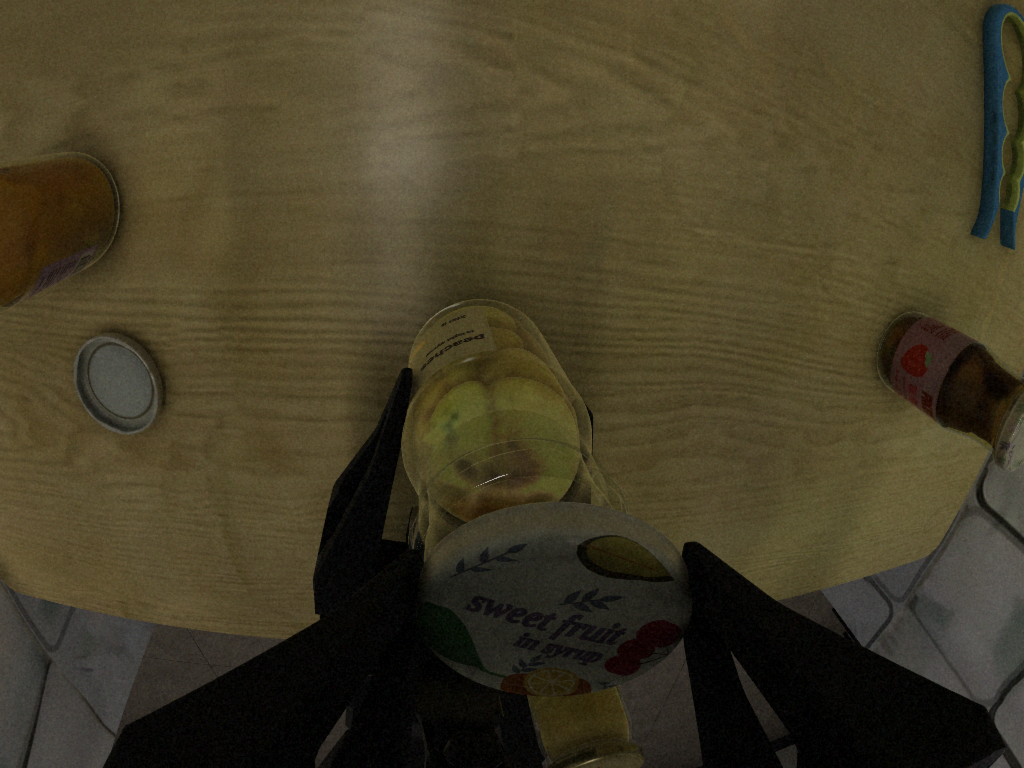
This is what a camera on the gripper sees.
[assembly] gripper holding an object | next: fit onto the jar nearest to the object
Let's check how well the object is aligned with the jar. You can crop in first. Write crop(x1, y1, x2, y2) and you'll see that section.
crop(290, 350, 690, 750)
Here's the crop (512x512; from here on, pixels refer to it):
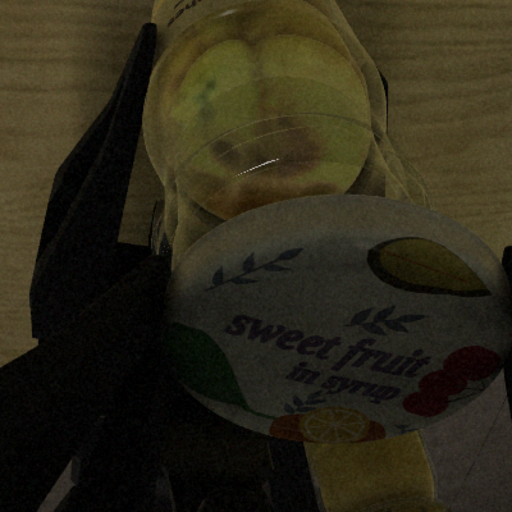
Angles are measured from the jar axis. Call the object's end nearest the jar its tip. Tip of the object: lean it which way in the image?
Left
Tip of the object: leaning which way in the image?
Right
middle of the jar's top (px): (301, 268)
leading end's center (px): (337, 323)
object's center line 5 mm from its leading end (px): (337, 346)
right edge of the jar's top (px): (438, 229)
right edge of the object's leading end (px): (510, 297)
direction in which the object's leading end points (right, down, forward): [0.05, -0.44, 0.90]
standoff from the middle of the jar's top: 15.0 mm
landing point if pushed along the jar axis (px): (320, 264)
